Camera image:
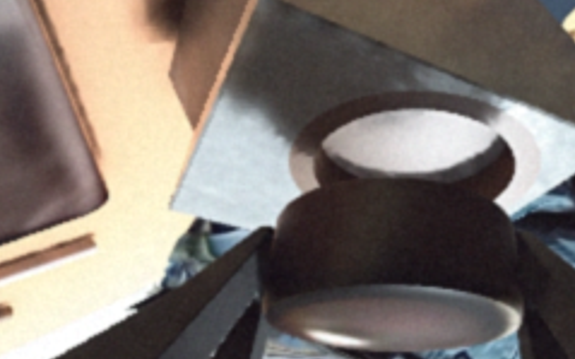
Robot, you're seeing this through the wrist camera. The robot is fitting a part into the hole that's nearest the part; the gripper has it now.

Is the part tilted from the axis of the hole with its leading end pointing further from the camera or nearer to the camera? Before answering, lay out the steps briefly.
Leading end at (394, 233)
20 mm back along its center line: (392, 324)
If it were straight, that would be at (393, 323)
The difference has a component of 1.9 px further from the camera
At about 1.55 px/mm, that's 1.9 / 1.55 = 1.2 mm
Its tail end leans asin(1.2 / 20) = 3° that way, so its leading end points nearer to the camera
So: nearer
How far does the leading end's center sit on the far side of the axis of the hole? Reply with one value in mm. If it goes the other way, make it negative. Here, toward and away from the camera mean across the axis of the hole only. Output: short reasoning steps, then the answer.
Leading end at (394, 233), hole at (413, 174)
Gap along the axis ≈ 22.0 mm
Pushed straight in, it lands at (396, 154)
Its miss has a component of 19.5 px nearer to the camera
Scale that way ≈ 2.11 px/mm
Offset = 19.5 / 2.11 = 9.2 mm
So: -9.2
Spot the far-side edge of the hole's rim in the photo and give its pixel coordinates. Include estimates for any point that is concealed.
(412, 221)
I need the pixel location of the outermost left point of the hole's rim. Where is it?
(314, 173)
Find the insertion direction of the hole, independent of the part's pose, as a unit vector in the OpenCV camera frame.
[0.01, -0.76, 0.65]
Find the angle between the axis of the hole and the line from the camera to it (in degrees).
57°
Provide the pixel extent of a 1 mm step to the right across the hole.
3.7
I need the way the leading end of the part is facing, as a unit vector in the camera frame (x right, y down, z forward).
[0.02, -0.80, 0.60]
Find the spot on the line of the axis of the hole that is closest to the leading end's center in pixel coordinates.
(414, 250)
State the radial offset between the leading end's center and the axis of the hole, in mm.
10.4 mm
